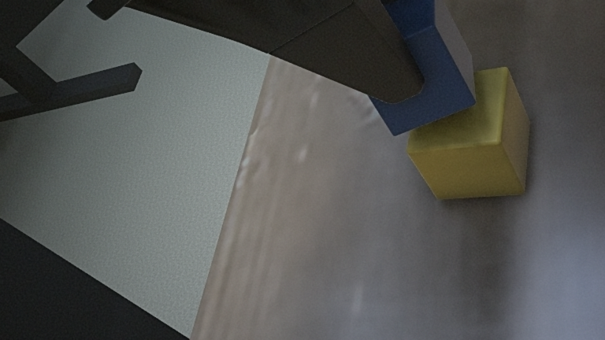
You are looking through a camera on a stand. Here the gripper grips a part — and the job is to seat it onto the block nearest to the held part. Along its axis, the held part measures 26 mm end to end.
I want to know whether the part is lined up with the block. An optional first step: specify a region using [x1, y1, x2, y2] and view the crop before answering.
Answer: [350, 0, 580, 230]
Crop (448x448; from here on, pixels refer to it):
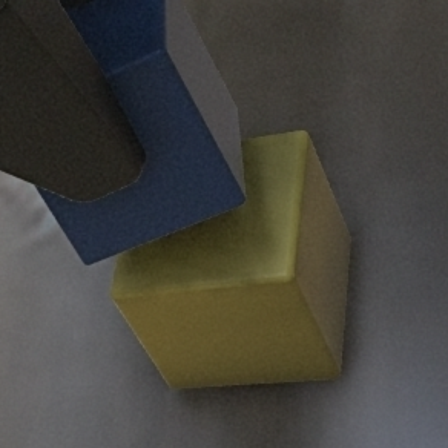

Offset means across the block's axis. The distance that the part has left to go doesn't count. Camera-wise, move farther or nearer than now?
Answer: Nearer

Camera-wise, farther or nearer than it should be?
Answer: Farther

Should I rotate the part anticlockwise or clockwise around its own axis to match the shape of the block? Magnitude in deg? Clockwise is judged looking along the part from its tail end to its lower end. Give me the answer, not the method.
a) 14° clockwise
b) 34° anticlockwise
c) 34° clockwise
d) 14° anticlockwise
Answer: a

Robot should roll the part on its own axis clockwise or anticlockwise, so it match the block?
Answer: clockwise

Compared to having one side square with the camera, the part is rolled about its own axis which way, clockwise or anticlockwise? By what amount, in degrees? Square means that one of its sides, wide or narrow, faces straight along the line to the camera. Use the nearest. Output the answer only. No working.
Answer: 15° clockwise

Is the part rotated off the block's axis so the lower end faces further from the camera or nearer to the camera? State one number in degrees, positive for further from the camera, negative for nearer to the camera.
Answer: -15

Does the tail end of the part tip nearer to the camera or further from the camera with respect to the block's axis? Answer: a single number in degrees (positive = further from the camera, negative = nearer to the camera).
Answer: 15
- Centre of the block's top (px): [207, 211]
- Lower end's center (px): [163, 187]
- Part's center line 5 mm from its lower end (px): [148, 160]
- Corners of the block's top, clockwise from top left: [132, 153], [308, 125], [293, 278], [106, 296]
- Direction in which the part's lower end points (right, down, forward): [0.52, 0.70, 0.48]
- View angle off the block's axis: 43°
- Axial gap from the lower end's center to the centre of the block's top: 7.7 mm
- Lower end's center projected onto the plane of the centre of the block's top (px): [181, 219]
